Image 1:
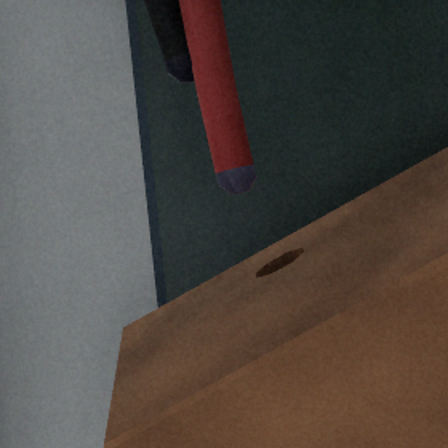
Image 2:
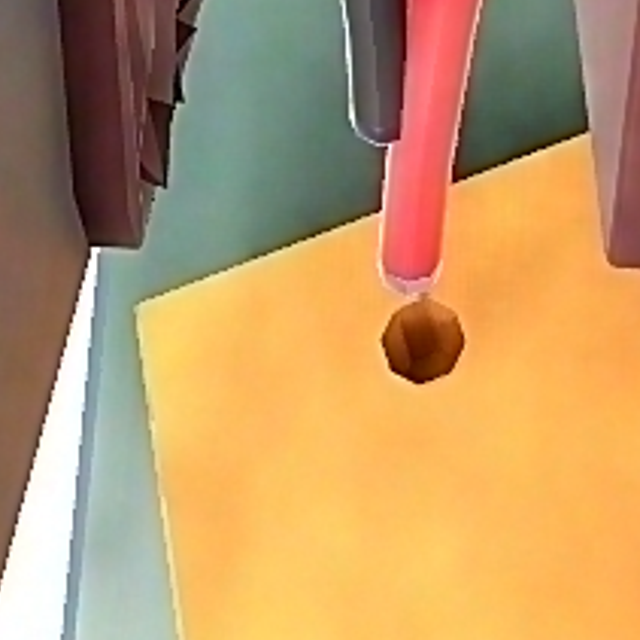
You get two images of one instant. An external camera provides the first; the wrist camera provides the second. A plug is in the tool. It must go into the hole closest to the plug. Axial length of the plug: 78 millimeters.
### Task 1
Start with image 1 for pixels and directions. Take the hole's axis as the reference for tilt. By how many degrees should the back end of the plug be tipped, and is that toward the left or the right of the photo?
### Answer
15°, toward the left.
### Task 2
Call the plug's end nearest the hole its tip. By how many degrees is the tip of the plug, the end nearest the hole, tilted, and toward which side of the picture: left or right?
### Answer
15° to the left
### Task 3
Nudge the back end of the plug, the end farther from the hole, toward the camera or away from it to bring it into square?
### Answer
Toward the camera
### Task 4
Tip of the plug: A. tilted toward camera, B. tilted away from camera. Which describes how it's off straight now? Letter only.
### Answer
A
